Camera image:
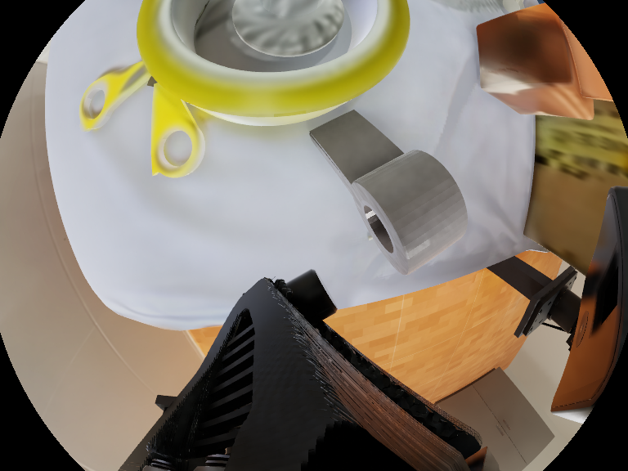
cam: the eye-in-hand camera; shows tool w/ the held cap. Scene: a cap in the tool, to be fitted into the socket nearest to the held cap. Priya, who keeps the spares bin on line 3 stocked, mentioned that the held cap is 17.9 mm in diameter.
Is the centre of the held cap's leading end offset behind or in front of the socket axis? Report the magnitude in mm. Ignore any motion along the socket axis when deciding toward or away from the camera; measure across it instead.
1 mm in front

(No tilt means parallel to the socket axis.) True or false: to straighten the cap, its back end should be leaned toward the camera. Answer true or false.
false

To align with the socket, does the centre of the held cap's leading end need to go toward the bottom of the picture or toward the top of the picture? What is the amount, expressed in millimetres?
9 mm up

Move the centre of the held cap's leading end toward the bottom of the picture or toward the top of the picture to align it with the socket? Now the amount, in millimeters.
9 mm up

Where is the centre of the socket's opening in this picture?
(378, 229)

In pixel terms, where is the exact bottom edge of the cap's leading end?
(339, 310)

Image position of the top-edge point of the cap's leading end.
(313, 267)

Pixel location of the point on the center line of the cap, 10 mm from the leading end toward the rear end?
(301, 302)

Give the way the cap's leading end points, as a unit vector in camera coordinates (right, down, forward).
[0.86, -0.50, 0.02]

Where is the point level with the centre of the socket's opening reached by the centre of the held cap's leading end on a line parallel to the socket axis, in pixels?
(391, 250)

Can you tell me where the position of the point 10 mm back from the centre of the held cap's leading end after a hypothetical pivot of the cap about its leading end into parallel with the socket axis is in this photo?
(301, 302)

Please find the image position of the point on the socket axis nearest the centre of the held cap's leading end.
(314, 266)
